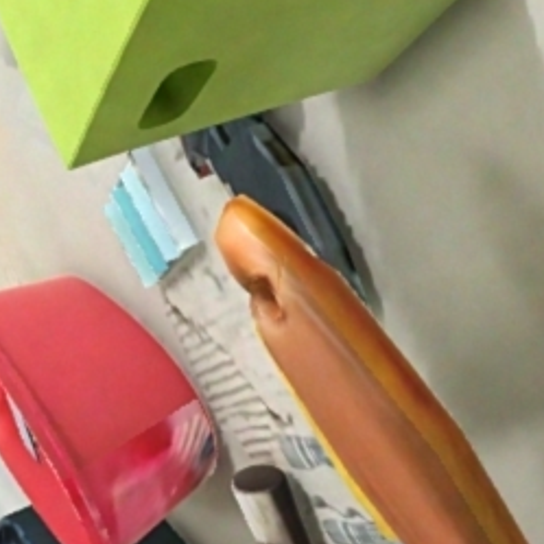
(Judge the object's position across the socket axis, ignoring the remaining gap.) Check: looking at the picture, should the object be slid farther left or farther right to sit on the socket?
Farther right

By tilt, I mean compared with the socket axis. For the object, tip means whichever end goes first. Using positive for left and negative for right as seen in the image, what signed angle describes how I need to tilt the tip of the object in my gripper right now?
-4°

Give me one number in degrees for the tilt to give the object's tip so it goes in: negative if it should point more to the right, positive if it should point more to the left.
-4°

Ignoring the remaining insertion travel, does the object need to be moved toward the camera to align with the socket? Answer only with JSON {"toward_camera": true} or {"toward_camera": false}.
{"toward_camera": false}

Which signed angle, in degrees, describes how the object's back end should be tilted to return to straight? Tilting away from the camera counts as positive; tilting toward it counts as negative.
-3°
